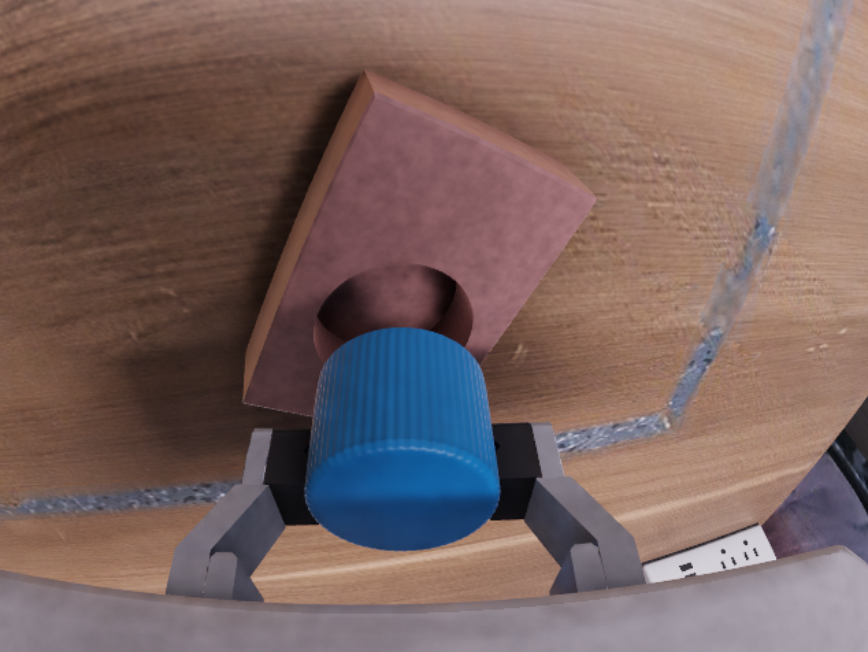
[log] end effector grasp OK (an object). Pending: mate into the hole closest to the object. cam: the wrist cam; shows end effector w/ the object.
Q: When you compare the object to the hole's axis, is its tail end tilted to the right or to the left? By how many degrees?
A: 9° left

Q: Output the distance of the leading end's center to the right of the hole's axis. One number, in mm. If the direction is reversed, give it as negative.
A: -2.0

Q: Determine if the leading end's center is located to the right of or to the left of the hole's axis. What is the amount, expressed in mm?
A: 2.0 mm left

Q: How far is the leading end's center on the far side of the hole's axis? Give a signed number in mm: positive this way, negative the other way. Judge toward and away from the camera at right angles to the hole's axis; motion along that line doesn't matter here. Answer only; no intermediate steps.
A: -2.6

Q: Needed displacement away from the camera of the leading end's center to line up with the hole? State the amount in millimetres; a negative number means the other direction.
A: 2.6

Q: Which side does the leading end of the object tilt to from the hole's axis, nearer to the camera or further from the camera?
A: further

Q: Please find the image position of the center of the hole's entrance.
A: (394, 332)

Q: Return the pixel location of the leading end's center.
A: (401, 393)

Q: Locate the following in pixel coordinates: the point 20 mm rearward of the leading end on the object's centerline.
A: (402, 457)

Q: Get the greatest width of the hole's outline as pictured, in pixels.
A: 161

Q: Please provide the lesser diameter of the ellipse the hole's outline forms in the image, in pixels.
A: 123

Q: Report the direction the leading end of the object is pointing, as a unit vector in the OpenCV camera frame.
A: [-0.05, -0.68, 0.73]

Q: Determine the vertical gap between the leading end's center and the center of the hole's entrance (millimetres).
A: 26.3

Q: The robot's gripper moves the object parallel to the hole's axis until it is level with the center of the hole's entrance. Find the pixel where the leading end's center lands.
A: (386, 327)
